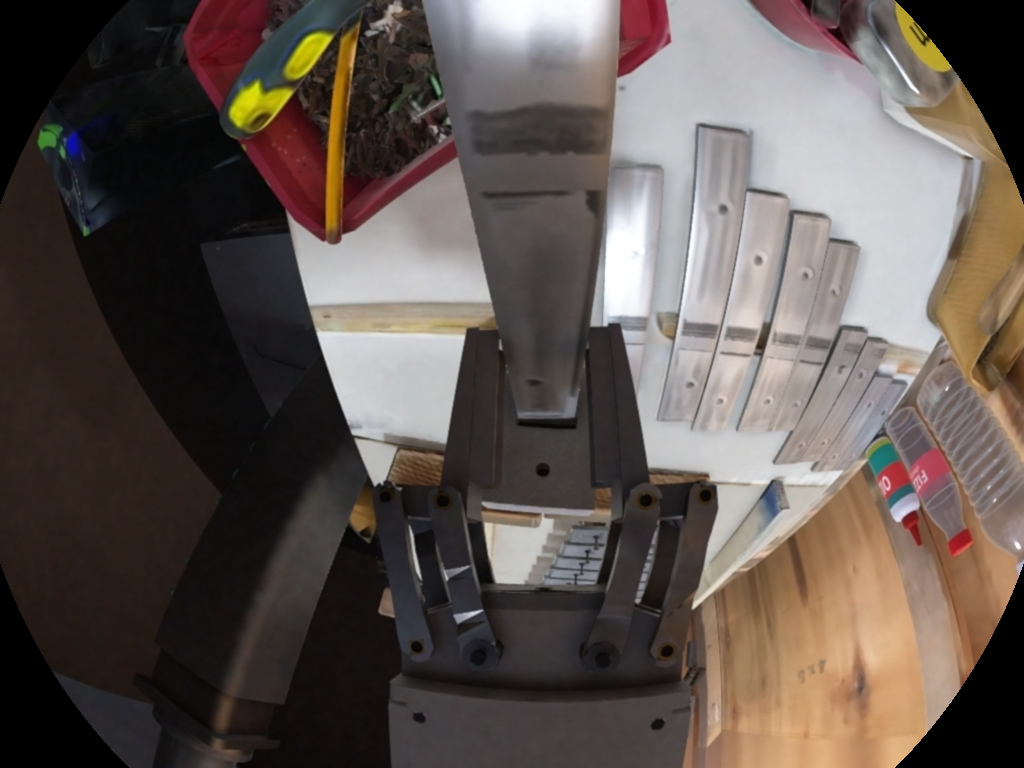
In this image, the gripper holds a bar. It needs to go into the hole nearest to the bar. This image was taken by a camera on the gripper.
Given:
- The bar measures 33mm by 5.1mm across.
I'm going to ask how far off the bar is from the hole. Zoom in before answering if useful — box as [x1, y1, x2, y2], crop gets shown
[470, 290, 650, 470]
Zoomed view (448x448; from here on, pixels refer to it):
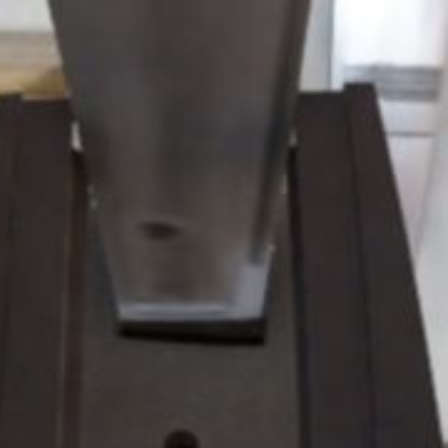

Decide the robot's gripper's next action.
Twist the bar 5 deg clockwise, as seen from its rear end. Shift the bar 3.5 mm toward the viewer. Then push it straight in.
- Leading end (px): (190, 308)
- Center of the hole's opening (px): (190, 327)
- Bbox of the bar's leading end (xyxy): [119, 297, 261, 319]
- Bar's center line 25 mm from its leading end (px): (189, 266)
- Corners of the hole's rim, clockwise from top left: (116, 306), (268, 315), (266, 348), (112, 339)
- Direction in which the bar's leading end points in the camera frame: [0.09, 0.42, 0.90]
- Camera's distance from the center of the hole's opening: 21.9 cm
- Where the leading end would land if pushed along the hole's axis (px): (190, 313)
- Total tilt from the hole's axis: 0 deg
